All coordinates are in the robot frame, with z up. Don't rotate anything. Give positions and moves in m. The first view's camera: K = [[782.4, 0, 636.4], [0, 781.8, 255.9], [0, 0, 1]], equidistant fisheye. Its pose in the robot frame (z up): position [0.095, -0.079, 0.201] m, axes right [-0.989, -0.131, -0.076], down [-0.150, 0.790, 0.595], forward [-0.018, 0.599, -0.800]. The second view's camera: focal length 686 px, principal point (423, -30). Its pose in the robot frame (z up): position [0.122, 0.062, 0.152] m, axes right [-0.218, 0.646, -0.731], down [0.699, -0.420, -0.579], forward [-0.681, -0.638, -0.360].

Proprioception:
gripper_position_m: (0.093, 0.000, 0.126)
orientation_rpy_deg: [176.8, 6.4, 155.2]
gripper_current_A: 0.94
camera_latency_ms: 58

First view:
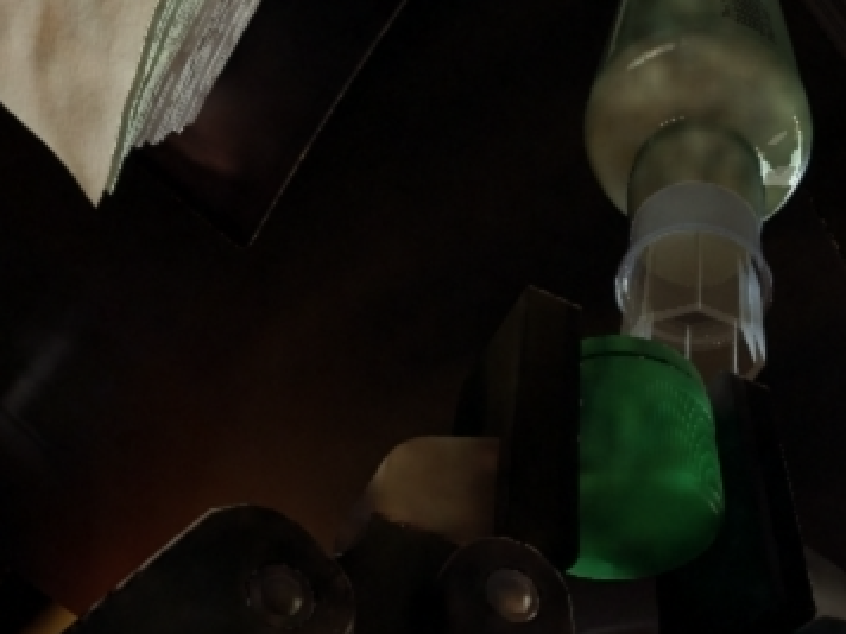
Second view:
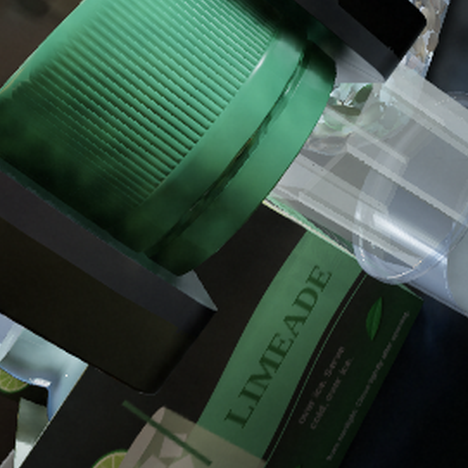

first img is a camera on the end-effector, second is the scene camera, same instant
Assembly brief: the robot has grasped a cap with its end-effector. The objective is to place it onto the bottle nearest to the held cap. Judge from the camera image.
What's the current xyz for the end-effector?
(0.093, 0.000, 0.126)

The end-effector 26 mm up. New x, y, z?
(0.093, 0.000, 0.152)

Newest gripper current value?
0.94 A
